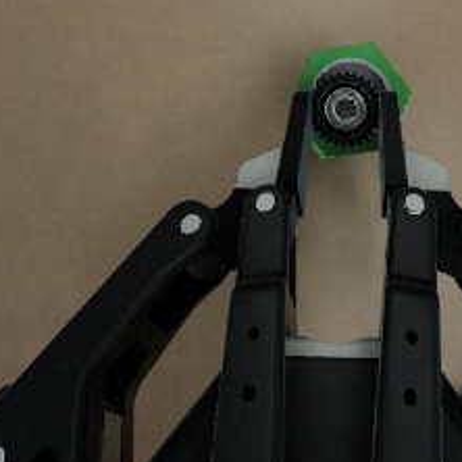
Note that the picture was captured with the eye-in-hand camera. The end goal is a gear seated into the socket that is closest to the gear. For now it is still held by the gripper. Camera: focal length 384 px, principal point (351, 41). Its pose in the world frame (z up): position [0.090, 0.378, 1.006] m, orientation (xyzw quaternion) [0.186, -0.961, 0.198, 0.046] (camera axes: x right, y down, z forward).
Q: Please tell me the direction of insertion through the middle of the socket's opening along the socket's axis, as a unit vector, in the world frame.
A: [-0.06, -0.34, -0.94]

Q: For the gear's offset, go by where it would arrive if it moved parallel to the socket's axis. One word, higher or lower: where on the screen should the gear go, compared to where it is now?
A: higher

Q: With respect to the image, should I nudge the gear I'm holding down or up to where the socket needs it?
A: up

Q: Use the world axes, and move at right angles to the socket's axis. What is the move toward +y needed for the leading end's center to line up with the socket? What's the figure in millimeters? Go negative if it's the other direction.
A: -3
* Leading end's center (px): (346, 106)
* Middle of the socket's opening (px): (350, 99)
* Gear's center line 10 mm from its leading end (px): (345, 108)
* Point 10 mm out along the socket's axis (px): (349, 101)
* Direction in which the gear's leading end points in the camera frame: [0.02, 0.07, 1.00]
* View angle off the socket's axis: 5°
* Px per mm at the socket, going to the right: 2.5

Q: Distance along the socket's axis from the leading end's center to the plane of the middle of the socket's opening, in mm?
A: Unclear from nearly end-on: probably 0 to 15 mm. A side view would help.
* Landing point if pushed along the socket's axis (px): (346, 105)
